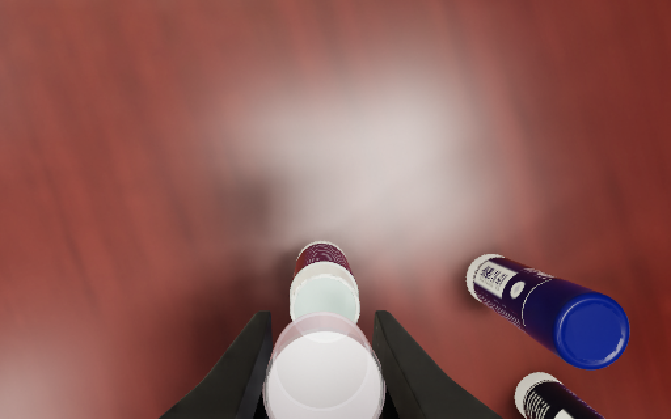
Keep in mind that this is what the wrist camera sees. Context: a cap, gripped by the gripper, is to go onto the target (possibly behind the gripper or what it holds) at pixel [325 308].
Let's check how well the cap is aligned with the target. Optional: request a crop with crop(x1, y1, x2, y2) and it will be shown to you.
crop(220, 190, 440, 410)
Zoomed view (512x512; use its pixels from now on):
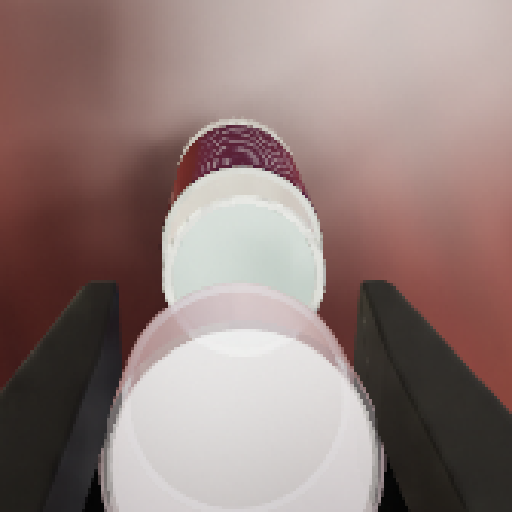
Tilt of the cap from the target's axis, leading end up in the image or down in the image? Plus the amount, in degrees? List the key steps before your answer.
Leading end at [237, 399]
20 mm back along its center line: [241, 451]
If it were straight, that would be at [239, 475]
The difference has a component of 23.0 px up in the image
At about 10.76 px/mm, that's 23.0 / 10.76 = 2.1 mm
Its back end leans asin(2.1 / 20) = 6° that way, so its leading end points down in the image
So: down, 6°
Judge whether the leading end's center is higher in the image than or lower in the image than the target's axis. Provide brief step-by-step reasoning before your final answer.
Leading end at [237, 399], target at [244, 276]
Gap along the axis ≈ 34.3 mm
Pushed straight on, it lands at [233, 312]
Its miss has a component of 35.9 px down in the image
Scale that way ≈ 7.21 px/mm
Offset = 35.9 / 7.21 = 5.0 mm
So: lower
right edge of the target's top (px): [326, 276]
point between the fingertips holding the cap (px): [238, 327]
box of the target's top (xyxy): [162, 195, 325, 357]
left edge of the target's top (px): [161, 277]
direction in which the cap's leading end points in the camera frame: [-0.05, 0.06, 1.00]
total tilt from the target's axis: 6°
